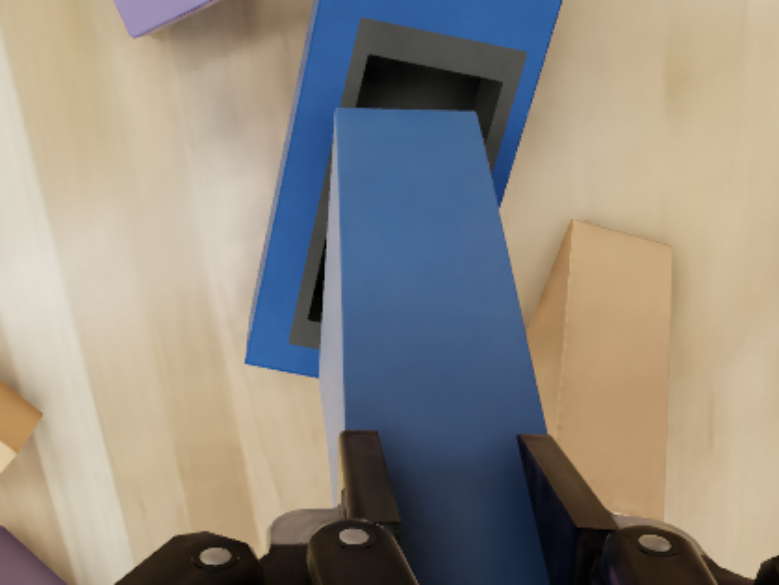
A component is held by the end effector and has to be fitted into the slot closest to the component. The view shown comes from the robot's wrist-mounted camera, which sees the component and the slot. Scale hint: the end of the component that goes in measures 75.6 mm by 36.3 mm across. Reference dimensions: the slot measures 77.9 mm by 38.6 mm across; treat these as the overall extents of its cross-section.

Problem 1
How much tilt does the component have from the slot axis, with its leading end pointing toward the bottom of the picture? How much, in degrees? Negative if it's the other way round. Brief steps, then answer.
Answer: Leading end at (392,254)
50 mm back along its center line: (417,302)
If it were straight, that would be at (417,306)
The difference has a component of 4.4 px toward the top of the picture
At about 4.36 px/mm, that's 4.4 / 4.36 = 1.0 mm
Its tail end leans asin(1.0 / 50) = 1° that way, so its leading end points toward the bottom of the picture
Answer: 1
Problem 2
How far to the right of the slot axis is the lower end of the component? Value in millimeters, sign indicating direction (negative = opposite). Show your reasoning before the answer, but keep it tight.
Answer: Leading end at (392,254), slot at (400,207)
Gap along the axis ≈ 24.5 mm
Pushed straight in, it lands at (383,235)
Its miss has a component of 15.2 px to the left
Scale that way ≈ 3.4 px/mm
Offset = 15.2 / 3.4 = 4.5 mm
Answer: -4.5
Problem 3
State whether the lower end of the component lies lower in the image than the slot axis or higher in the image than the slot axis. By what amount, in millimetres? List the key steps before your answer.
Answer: Leading end at (392,254), slot at (400,207)
Gap along the axis ≈ 24.5 mm
Pushed straight in, it lands at (383,235)
Its miss has a component of 28.6 px toward the bottom of the picture
Scale that way ≈ 3.42 px/mm
Offset = 28.6 / 3.42 = 8.4 mm
Answer: Lower, 8.4 mm
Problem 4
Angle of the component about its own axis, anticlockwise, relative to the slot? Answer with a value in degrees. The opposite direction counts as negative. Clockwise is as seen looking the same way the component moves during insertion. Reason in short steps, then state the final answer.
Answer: Across its leading end, its midline runs from (325,252) to (458,257)
Matched to the slot, that would run from (327,241) to (456,268)
So it's rolled about 9° anticlockwise
Answer: 9
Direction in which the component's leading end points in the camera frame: [0.02, -0.38, 0.92]
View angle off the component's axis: 14 degrees
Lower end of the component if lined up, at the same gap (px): (410,224)
